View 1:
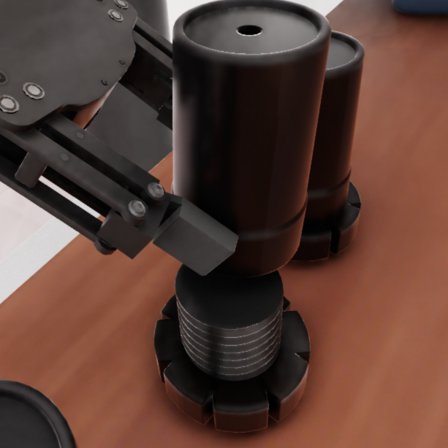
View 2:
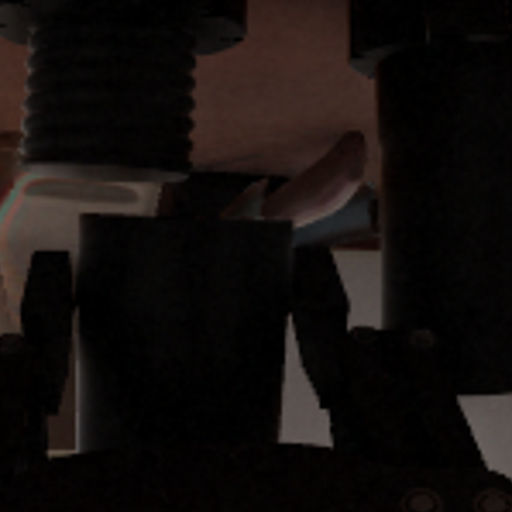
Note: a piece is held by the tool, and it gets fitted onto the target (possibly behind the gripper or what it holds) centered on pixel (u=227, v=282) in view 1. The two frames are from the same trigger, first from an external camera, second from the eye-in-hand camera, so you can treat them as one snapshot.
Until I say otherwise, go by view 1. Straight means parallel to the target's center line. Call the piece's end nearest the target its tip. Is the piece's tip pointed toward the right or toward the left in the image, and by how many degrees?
Toward the left, 3°

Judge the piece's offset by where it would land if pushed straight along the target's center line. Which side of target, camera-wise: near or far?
Far.

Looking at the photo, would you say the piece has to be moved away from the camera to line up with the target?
No

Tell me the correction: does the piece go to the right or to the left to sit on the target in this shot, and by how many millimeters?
To the left, 3 millimeters
